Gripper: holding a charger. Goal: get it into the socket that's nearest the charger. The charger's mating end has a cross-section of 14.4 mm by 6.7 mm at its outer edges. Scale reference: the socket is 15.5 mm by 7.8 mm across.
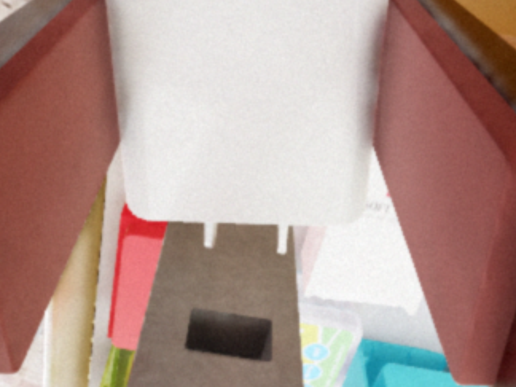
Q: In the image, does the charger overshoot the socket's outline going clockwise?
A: Yes.
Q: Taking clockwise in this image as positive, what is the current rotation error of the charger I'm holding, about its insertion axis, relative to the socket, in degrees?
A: +3°
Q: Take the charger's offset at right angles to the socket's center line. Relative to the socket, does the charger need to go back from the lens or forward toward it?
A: Forward toward the lens, 4.5 mm.
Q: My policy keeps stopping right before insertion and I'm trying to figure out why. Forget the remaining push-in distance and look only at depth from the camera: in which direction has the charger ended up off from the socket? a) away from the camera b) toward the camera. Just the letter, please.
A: a
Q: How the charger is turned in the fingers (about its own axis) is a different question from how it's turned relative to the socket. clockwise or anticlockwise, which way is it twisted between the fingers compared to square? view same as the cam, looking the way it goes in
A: clockwise
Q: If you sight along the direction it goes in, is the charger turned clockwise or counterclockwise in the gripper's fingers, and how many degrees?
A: Clockwise, 3 degrees
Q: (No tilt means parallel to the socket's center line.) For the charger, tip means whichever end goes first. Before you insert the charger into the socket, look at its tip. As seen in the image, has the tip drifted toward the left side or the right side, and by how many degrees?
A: The right side, 10 degrees
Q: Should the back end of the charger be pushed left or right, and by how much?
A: Right, 10°
